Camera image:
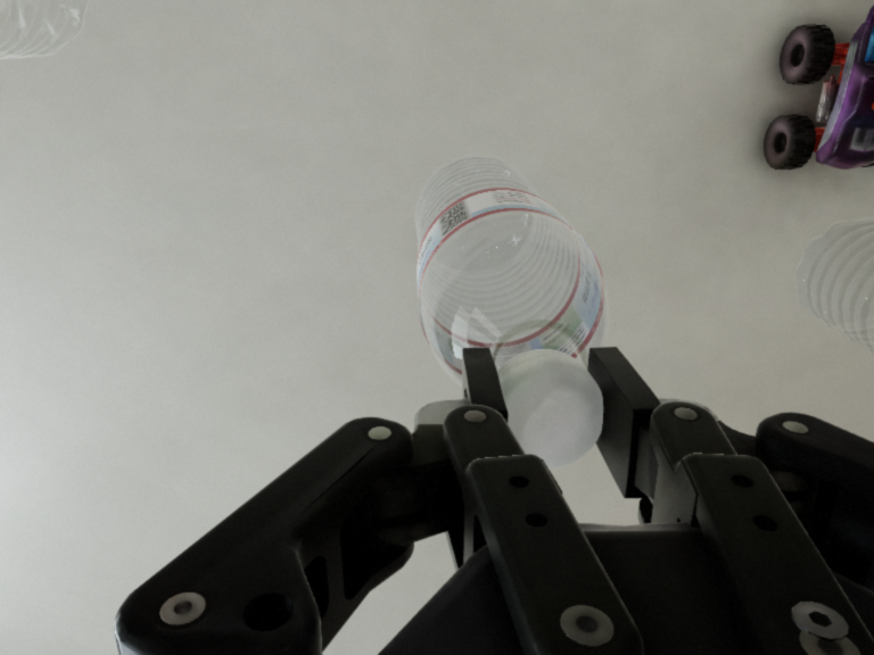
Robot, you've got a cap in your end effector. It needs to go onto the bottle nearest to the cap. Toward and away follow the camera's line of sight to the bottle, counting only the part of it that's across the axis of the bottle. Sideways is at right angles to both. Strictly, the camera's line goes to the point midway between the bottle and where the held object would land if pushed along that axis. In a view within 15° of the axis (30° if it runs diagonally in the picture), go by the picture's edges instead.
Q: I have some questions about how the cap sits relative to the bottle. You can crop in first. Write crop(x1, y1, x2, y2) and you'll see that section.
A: crop(440, 300, 640, 500)
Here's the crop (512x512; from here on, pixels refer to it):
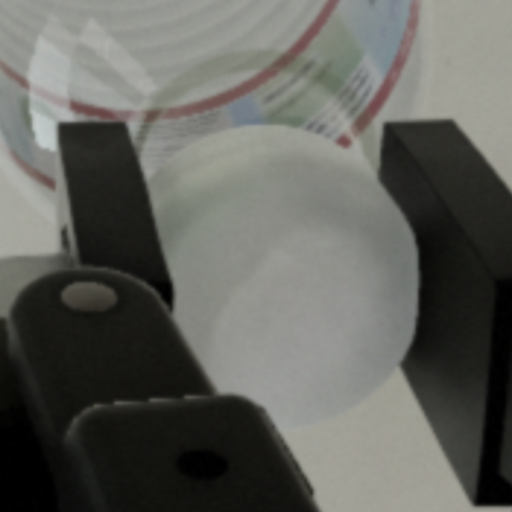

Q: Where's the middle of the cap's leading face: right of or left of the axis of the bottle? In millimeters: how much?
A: Left, 3.0 mm

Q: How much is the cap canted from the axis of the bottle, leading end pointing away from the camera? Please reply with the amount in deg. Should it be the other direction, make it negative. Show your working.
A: Leading end at [257, 260]
10 mm back along its center line: [277, 295]
If it were straight, that would be at [278, 312]
The difference has a component of 15.2 px toward the camera
At about 9.05 px/mm, that's 15.2 / 9.05 = 1.7 mm
Its tail end leans asin(1.7 / 10) = 10° that way, so its leading end points away from the camera
Final answer: 10

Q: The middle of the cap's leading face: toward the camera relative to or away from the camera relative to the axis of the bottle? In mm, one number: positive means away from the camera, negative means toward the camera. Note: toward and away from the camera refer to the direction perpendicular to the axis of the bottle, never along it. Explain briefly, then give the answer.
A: Leading end at [257, 260], bottle at [270, 215]
Gap along the axis ≈ 4.5 mm
Pushed straight on, it lands at [249, 239]
Its miss has a component of 14.2 px away from the camera
Scale that way ≈ 8.52 px/mm
Offset = 14.2 / 8.52 = 1.7 mm
Final answer: 1.7

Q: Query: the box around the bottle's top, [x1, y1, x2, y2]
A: [161, 114, 379, 310]

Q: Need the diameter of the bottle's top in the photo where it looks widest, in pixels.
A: 223 px

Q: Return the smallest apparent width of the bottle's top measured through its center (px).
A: 190 px

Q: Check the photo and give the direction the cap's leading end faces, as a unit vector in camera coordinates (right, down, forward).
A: [-0.03, -0.22, 0.98]

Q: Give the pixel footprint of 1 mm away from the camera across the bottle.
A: 8.6

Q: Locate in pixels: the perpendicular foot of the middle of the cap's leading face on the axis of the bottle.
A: [280, 236]

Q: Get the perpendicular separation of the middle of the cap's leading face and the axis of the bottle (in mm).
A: 3.4 mm
